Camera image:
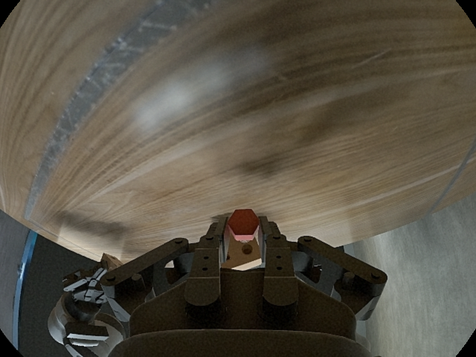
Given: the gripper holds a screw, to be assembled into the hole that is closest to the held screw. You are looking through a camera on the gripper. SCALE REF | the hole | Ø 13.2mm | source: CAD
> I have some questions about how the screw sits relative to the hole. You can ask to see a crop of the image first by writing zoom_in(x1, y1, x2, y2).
zoom_in(190, 180, 290, 280)
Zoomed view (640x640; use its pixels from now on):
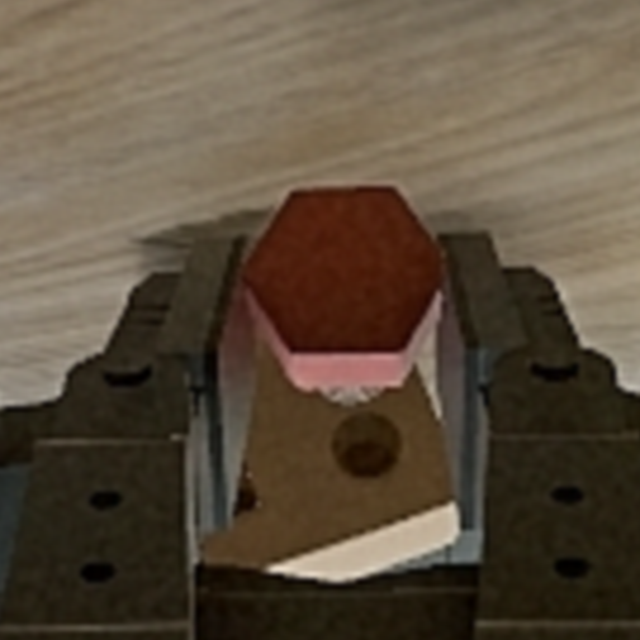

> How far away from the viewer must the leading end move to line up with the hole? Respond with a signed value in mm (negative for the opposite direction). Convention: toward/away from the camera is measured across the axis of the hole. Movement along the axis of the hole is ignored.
+3.9

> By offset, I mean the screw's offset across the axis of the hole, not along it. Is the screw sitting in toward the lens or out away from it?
in

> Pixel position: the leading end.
(350, 364)

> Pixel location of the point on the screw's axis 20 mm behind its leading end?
(347, 311)

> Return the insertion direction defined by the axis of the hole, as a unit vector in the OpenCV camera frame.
[0.04, 0.59, 0.80]

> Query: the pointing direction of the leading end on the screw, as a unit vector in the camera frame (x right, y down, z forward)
[0.05, 0.60, 0.80]

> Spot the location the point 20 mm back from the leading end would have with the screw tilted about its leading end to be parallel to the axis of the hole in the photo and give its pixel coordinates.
(349, 312)

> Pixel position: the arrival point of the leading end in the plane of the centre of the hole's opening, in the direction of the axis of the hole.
(352, 465)

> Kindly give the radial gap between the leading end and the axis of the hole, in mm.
4.7
